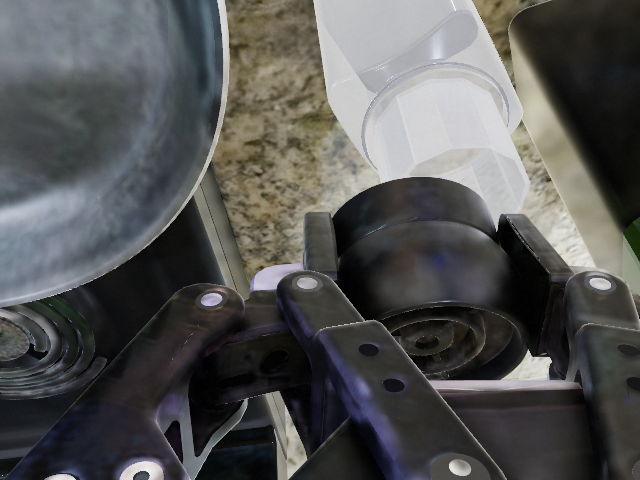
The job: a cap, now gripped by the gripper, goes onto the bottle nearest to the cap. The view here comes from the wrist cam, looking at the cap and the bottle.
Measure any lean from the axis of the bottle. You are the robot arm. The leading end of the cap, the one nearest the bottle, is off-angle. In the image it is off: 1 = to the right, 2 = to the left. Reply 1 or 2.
1
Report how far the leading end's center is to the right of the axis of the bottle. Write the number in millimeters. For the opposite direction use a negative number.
-16
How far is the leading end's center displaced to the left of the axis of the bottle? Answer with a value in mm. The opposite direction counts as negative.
16
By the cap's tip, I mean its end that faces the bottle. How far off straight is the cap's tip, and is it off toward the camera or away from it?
2°, toward the camera
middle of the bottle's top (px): (457, 199)
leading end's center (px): (407, 236)
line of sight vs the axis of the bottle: 46°
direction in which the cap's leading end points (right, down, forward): [-0.05, -0.76, 0.65]
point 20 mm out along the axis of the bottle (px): (474, 250)
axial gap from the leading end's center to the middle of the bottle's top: 10 mm
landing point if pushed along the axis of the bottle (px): (402, 211)
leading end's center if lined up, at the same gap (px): (465, 224)
